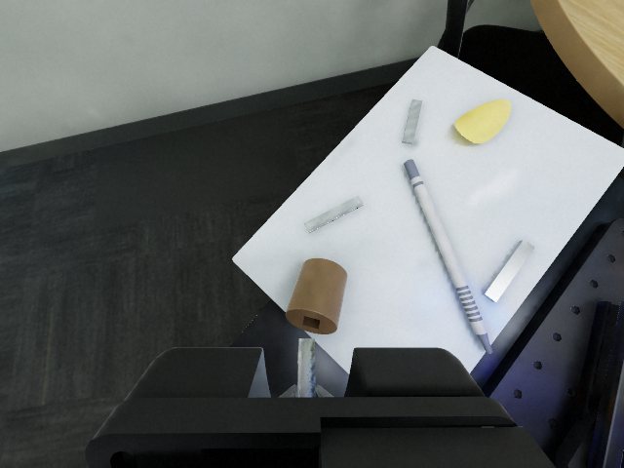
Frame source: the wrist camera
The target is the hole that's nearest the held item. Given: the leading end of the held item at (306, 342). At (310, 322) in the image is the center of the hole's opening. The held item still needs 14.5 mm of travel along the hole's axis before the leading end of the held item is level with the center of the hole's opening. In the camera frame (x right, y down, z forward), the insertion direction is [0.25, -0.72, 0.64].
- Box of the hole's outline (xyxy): [302, 315, 320, 329]
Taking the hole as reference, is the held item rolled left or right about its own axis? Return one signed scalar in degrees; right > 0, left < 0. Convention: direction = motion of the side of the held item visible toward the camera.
0
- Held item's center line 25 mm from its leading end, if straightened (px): (294, 385)
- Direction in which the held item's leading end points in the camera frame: [-0.01, -0.70, 0.71]
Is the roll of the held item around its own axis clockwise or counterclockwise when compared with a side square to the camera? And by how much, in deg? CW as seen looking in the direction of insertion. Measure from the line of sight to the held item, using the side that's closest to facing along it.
Clockwise, 2°
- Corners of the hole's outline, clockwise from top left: (302, 315), (320, 320), (318, 329), (302, 324)
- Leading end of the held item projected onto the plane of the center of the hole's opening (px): (312, 321)
